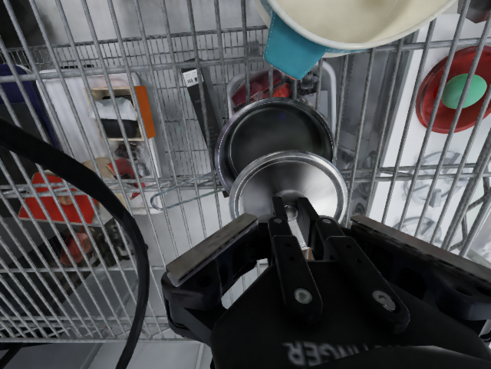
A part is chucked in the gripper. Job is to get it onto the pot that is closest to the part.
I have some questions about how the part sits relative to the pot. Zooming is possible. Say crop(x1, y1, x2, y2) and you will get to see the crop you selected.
crop(160, 50, 430, 320)
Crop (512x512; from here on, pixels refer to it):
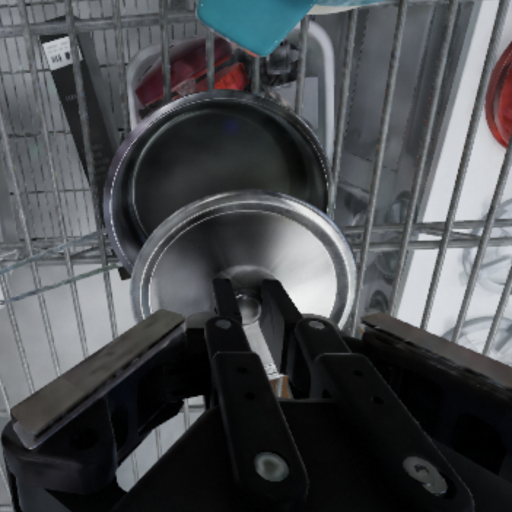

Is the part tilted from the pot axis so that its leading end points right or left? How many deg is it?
right, 1 deg

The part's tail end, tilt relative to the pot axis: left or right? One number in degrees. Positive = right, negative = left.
-1

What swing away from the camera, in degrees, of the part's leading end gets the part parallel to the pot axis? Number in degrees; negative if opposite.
1

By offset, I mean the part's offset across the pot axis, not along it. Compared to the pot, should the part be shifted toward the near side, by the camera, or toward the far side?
Toward the near side, 37.1 mm.

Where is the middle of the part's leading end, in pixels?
(241, 297)

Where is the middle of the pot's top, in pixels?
(217, 213)

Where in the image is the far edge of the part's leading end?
(265, 379)

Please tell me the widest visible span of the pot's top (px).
233 px

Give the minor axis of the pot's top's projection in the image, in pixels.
218 px

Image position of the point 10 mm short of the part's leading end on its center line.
(244, 309)

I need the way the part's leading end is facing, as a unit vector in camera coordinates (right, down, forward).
[0.05, -0.43, 0.90]

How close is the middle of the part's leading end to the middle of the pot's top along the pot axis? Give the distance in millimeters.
10.8 mm

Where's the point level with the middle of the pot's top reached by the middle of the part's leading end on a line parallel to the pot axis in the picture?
(237, 285)

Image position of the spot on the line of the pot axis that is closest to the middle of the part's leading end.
(220, 221)

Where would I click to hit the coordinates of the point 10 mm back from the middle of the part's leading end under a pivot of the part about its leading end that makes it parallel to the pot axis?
(244, 309)
